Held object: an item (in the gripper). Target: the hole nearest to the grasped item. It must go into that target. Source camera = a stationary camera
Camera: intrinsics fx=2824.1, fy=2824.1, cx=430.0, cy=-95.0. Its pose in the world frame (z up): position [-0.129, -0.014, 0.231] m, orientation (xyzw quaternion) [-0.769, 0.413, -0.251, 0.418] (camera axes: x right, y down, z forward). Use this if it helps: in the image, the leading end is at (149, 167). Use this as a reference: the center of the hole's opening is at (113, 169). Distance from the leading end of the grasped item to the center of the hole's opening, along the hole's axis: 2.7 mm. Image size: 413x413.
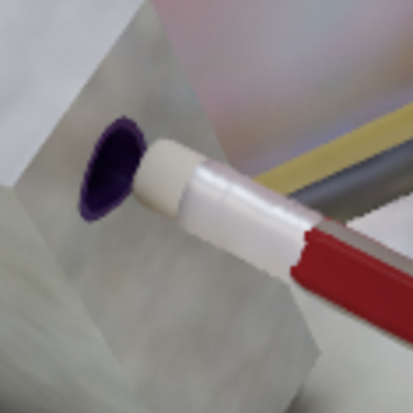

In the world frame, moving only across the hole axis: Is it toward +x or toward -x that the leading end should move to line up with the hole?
-x

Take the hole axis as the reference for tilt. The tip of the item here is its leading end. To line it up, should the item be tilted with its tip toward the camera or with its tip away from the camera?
Tilt it 2° with its tip away from the camera.

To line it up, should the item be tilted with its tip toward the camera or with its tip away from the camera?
Tilt it 2° with its tip away from the camera.

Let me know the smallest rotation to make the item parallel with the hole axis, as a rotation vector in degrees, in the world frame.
[-4, 0, 0]

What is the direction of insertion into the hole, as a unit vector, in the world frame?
[0.00, 1.00, 0.00]

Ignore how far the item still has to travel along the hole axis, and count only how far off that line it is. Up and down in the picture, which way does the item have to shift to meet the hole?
Down

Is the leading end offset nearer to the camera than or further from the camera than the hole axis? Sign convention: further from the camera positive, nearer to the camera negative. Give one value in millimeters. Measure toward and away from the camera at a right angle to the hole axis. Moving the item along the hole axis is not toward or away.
1.5

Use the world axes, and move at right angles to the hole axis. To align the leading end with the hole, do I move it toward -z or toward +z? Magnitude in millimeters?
-z, 0.1 mm

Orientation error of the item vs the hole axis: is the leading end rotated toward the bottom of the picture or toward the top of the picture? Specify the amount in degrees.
up, 3°

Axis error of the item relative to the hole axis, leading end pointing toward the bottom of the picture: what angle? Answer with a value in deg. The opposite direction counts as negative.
-3

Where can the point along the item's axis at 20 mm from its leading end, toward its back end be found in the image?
(322, 256)

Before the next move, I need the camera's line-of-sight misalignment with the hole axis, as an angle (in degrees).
60°

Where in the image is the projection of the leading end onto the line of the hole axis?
(135, 179)

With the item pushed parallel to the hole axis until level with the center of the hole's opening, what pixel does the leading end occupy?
(127, 157)
